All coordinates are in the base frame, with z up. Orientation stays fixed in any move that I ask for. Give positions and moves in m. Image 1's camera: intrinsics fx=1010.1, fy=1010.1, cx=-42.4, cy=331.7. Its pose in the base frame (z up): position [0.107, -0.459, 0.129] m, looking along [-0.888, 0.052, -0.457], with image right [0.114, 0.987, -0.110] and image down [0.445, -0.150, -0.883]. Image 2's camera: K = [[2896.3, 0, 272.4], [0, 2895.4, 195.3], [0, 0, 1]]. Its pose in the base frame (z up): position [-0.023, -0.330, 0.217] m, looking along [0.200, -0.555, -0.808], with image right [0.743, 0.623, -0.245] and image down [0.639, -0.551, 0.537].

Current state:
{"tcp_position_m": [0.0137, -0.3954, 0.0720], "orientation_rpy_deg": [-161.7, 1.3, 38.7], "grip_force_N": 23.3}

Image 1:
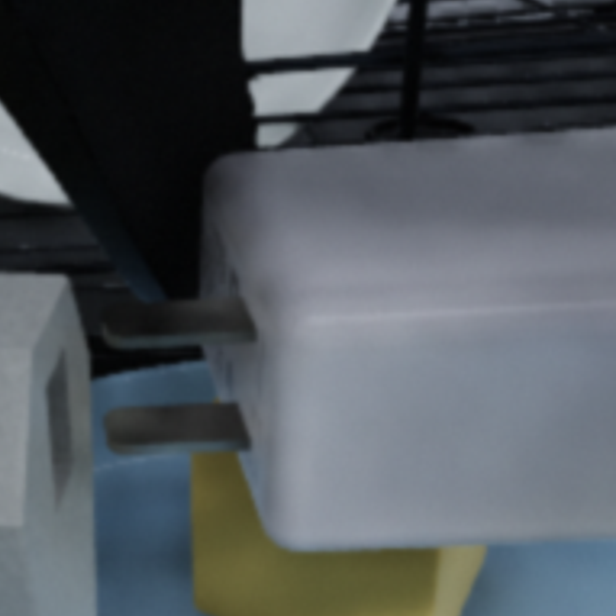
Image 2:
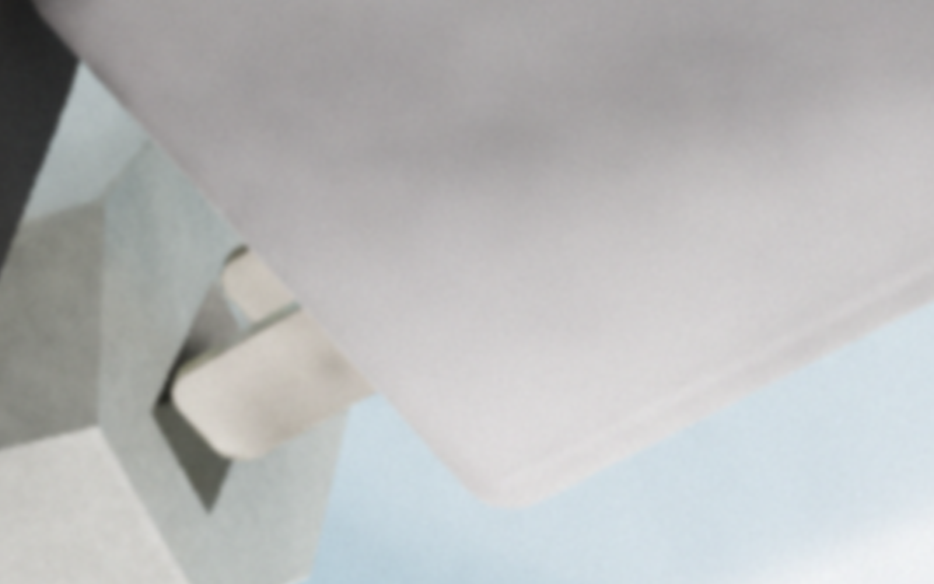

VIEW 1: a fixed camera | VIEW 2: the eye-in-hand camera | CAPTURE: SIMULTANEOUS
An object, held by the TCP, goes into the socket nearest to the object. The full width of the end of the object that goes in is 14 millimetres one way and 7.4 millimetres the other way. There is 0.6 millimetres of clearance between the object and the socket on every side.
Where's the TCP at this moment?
[0.0137, -0.3954, 0.0720]

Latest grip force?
23.3 N
